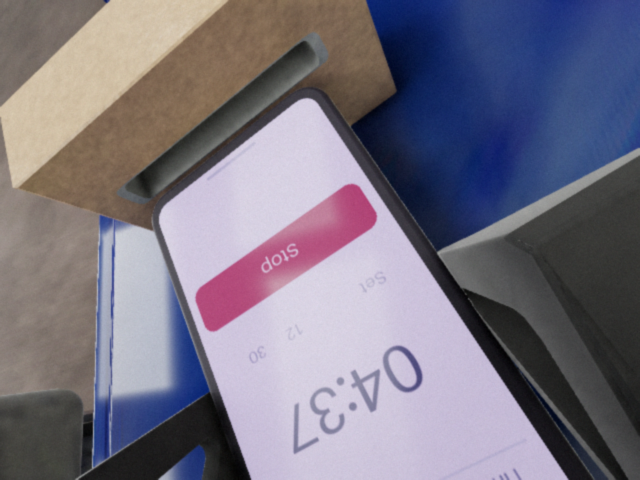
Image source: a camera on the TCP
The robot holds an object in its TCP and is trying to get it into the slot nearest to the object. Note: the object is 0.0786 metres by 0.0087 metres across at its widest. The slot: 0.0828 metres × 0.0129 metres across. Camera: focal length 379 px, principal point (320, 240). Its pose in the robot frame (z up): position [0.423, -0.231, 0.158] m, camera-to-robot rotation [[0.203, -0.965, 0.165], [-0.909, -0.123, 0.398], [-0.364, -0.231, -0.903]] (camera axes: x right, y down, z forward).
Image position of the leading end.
(230, 149)

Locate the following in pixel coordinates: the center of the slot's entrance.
(219, 127)

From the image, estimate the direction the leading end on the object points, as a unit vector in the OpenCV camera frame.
[-0.45, -0.81, 0.39]

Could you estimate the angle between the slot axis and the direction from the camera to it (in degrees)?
46 degrees

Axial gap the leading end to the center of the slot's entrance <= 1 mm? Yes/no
No

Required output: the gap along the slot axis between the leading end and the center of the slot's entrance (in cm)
0.56 cm

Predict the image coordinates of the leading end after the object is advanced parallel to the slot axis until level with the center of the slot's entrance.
(224, 138)

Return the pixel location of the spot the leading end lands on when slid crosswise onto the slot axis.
(224, 138)

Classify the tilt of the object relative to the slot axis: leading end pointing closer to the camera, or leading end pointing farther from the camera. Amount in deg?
0 degrees

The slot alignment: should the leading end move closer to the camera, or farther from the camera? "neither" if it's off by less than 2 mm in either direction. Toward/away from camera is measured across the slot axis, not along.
Closer

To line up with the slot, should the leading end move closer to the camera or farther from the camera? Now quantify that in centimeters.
Closer, 0.63 cm

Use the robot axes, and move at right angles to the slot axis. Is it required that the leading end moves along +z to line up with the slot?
Yes

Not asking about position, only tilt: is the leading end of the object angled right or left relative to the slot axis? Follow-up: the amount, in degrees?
0 degrees

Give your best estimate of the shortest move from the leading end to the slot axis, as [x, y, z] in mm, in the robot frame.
[1.3, -1.5, 5.9]

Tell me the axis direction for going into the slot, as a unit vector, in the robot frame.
[0.75, 0.66, 0.00]
